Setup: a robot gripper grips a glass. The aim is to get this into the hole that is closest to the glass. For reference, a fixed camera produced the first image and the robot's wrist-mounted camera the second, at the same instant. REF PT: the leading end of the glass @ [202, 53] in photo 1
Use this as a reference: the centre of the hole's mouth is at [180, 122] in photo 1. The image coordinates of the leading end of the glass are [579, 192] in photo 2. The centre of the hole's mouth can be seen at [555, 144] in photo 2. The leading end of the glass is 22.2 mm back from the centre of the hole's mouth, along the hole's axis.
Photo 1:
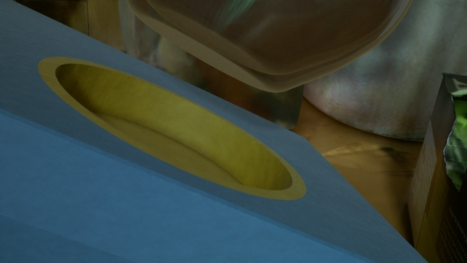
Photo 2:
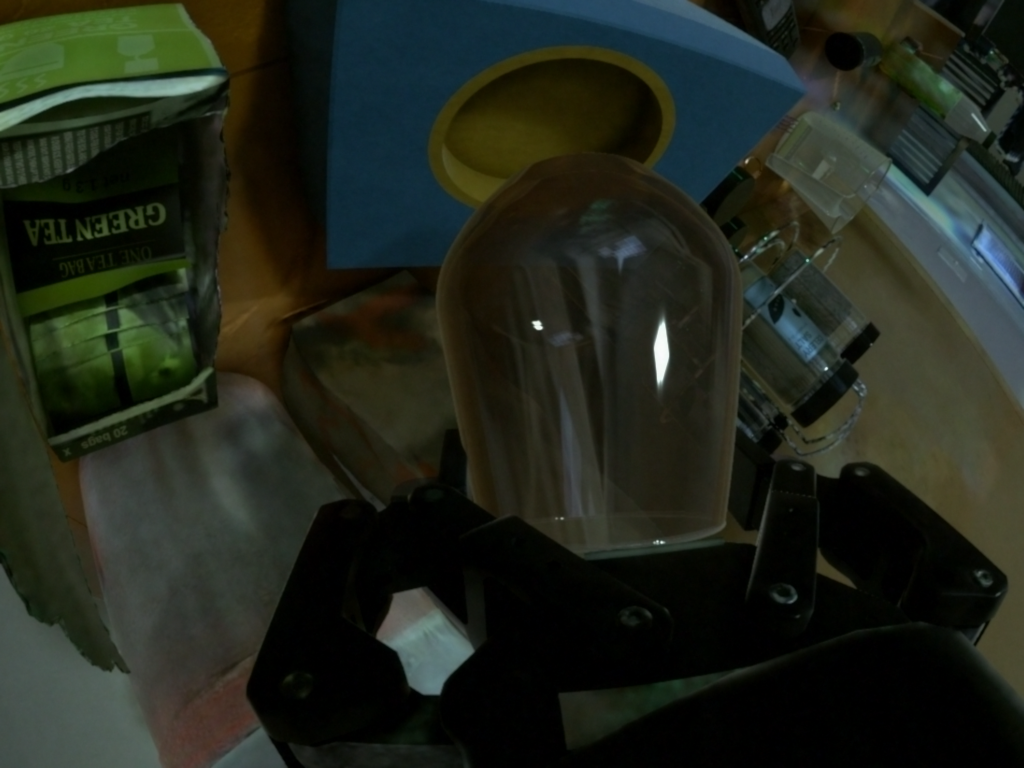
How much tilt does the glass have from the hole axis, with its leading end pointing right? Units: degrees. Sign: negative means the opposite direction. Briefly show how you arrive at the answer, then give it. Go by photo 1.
Leading end at [202, 53]
10 mm back along its center line: [218, 24]
If it were straight, that would be at [217, 23]
The difference has a component of 1.8 px right
At about 3.38 px/mm, that's 1.8 / 3.38 = 0.5 mm
Its back end leans asin(0.5 / 10) = 3° that way, so its leading end points left
So: -3
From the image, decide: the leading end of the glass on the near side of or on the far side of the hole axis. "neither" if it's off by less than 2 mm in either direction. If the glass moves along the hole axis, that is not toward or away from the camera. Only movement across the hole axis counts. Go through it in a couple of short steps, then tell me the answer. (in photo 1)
Photo 1: leading end at [202, 53], hole at [180, 122]
Photo 2: leading end at [579, 192], hole at [555, 144]
Let g be the gap along the axis, d the offset away from photo 1's camera, and s the offset to the right in photo 1
s ≈ -3.0 mm
In photo 1 it looks 21.3 mm out along the axis: 0.98 g + 0.22 d = 21.3
In photo 2 it looks 3.2 mm across the axis (right is positive): -0.67 d - 0.74 s = 3.2
Solving: g = 22.1 mm, d = -1.5 mm
So: neither
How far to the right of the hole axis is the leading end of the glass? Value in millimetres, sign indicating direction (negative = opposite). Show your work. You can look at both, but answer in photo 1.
Leading end at [202, 53], hole at [180, 122]
Gap along the axis ≈ 22.2 mm
Pushed straight in, it lands at [170, 118]
Its miss has a component of 9.8 px left
Scale that way ≈ 3.25 px/mm
Offset = 9.8 / 3.25 = 3.0 mm
So: -3.0
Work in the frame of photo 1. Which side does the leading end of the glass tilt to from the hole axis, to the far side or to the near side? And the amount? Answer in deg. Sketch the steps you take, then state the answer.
If it were straight, the glass would be seen about 85° from end-on
It's seen about 96° from end-on
Its back end leans 96 - 85 = 11° to the far side, so its leading end points to the near side
So: near side, 11°
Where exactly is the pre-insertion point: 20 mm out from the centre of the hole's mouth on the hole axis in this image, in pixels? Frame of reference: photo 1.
[208, 64]
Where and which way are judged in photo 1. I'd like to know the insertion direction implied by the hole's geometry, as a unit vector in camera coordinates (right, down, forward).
[-0.45, 0.87, 0.19]
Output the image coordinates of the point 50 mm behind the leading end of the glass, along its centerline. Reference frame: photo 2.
[592, 337]
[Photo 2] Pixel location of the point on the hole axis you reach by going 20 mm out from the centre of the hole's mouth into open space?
[568, 187]
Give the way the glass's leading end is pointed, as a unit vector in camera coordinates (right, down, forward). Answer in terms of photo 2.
[-0.04, -0.99, 0.15]
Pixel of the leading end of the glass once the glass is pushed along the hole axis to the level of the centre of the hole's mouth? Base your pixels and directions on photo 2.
[564, 144]
